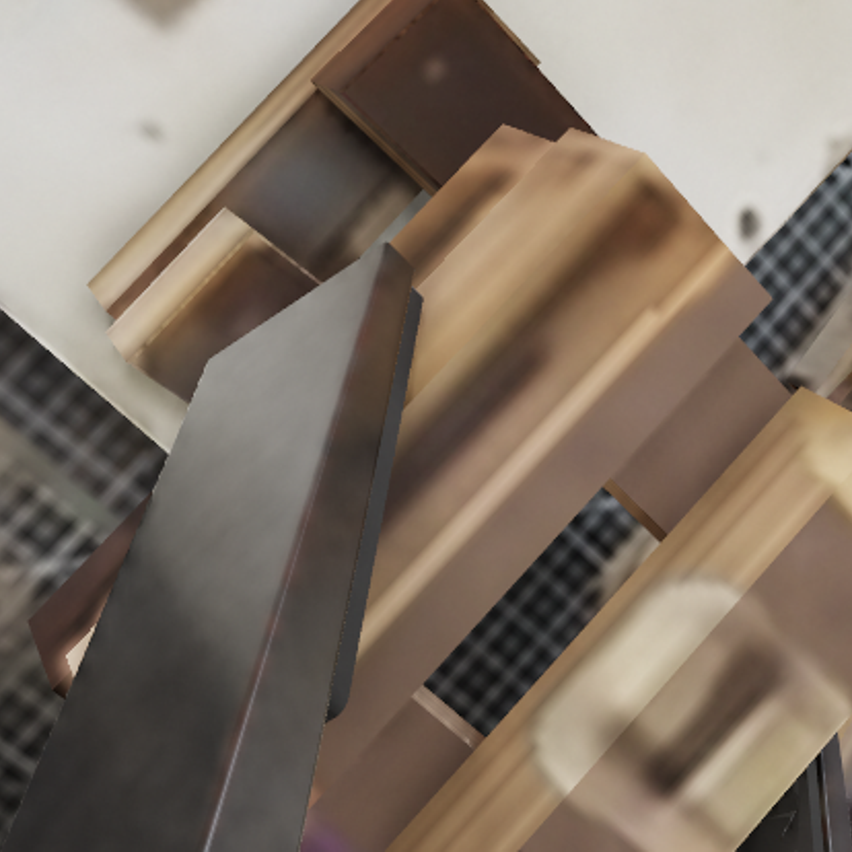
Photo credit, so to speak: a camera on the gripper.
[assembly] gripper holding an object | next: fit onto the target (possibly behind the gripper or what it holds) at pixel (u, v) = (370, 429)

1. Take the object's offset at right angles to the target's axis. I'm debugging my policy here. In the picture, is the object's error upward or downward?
Downward
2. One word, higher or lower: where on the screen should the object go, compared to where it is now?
higher
